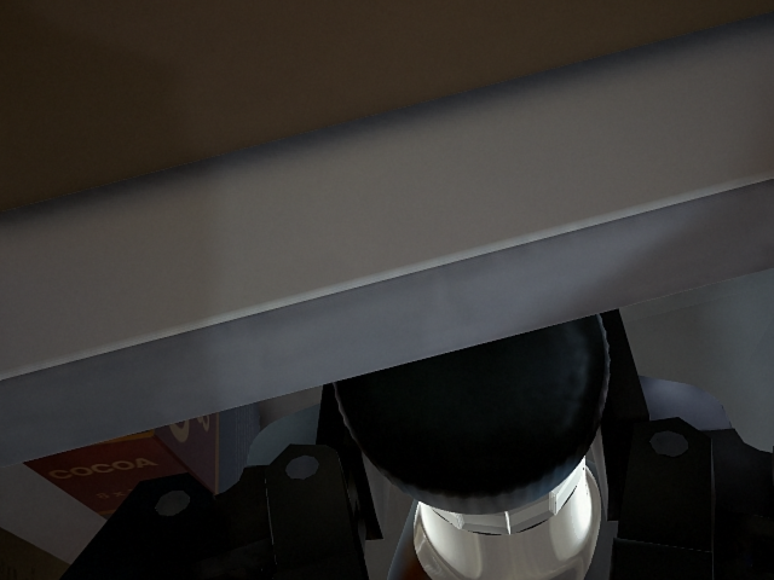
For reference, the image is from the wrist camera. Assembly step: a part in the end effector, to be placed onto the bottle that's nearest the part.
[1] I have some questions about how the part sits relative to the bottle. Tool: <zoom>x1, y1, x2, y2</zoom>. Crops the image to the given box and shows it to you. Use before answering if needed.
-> <zoom>260, 170, 670, 580</zoom>
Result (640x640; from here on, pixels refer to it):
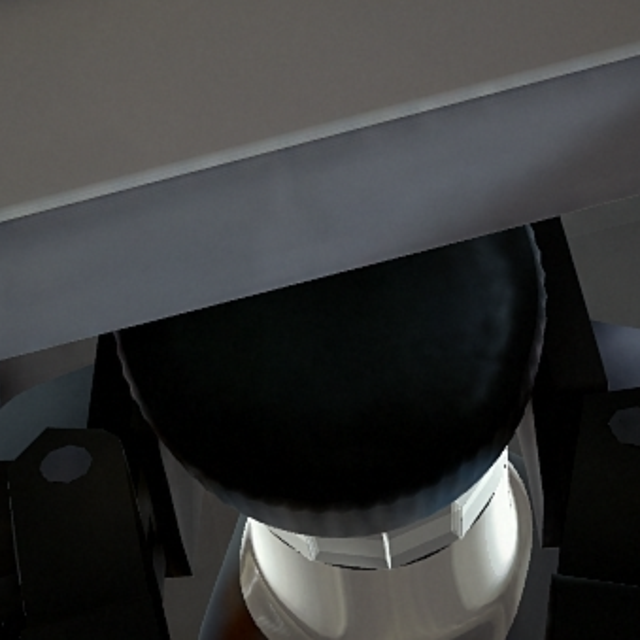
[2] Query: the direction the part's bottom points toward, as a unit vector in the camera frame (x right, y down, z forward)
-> [0.15, 0.39, 0.91]
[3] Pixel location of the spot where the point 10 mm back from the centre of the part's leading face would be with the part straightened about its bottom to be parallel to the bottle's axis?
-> (327, 292)
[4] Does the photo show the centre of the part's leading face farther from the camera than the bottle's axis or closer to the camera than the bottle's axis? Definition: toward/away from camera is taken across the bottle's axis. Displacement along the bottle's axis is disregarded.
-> Closer
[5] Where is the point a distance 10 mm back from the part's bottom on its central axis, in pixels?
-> (328, 305)
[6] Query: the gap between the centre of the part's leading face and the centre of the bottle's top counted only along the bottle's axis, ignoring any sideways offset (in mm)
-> 23
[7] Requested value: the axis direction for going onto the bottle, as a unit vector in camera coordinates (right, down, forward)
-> [0.15, 0.51, 0.85]
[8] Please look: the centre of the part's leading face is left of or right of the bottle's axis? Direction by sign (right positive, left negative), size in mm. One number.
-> -2
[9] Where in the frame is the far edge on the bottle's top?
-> (339, 261)
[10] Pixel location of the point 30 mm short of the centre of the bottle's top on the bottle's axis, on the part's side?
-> (344, 277)
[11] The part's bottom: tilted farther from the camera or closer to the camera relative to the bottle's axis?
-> Farther
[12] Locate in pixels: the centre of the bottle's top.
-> (360, 392)
